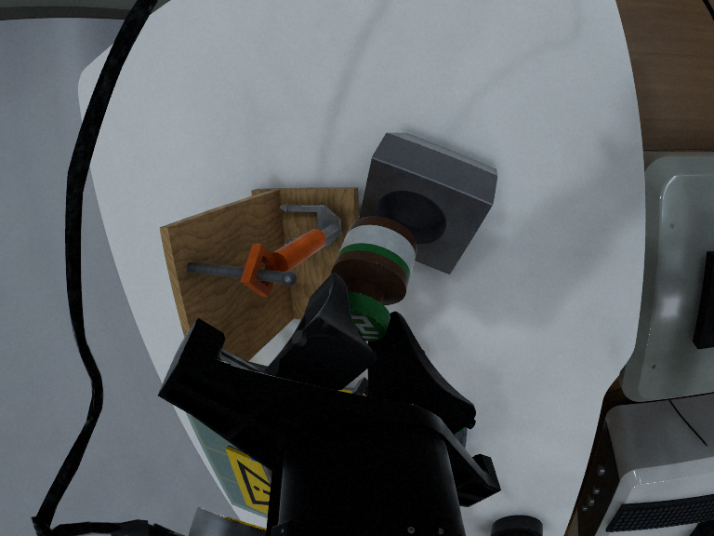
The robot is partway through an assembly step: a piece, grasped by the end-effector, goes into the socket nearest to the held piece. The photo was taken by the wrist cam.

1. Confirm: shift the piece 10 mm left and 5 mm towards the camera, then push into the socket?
Not yet. That move goes the wrong way. Tilt the piece's rear end 4° left, pivoting on its leading end. Shift the piece 10 mm right and 5 mm towards the camera. Then push it straight in.
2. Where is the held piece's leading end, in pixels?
(382, 240)
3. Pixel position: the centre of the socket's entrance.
(410, 218)
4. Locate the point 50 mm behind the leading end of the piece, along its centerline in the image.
(358, 312)
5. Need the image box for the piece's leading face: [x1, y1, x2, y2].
[349, 215, 417, 262]
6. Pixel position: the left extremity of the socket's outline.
(377, 204)
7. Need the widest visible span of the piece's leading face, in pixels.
70 px
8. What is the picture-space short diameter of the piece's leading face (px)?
44 px
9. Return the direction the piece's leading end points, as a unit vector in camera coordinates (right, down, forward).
[0.29, -0.79, 0.55]
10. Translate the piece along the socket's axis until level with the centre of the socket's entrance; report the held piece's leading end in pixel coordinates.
(393, 217)
